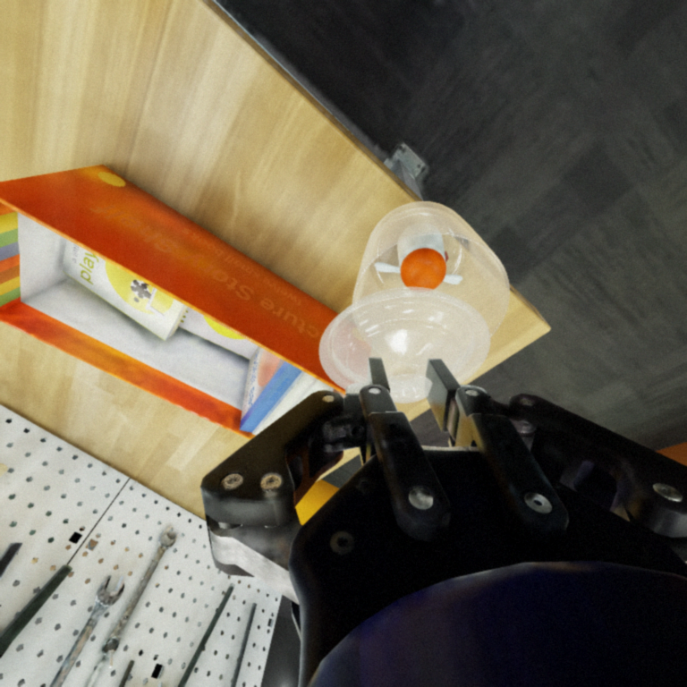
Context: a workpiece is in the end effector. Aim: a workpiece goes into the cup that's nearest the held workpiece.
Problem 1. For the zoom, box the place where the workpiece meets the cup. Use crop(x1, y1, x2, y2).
crop(230, 160, 550, 480)
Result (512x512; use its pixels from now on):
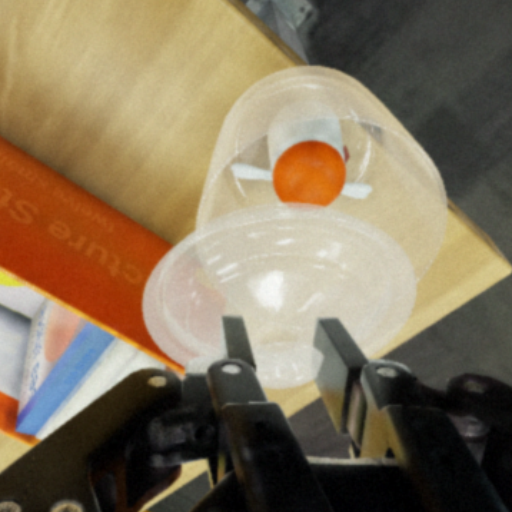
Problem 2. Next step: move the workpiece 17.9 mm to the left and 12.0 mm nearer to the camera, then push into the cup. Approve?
No. That move goes the wrong way. Tilt the workpiece's rear end 2° to the left and 13° nearer to the camera, pivoting on its leading end. Move the workpiece 17.9 mm to the right and 12.0 mm nearer to the camera. Then slide it straight in.
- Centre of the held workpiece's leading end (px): (272, 292)
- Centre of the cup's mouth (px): (316, 237)
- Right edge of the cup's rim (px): (443, 219)
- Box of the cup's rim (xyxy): [200, 119, 442, 326]
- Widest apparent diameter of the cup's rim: 247 px
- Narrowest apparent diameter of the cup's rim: 204 px
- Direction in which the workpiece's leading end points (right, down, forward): [0.03, -0.75, 0.66]
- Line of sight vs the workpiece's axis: 49°
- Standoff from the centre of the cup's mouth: 14.5 mm
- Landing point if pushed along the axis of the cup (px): (271, 270)
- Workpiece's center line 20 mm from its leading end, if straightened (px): (274, 327)
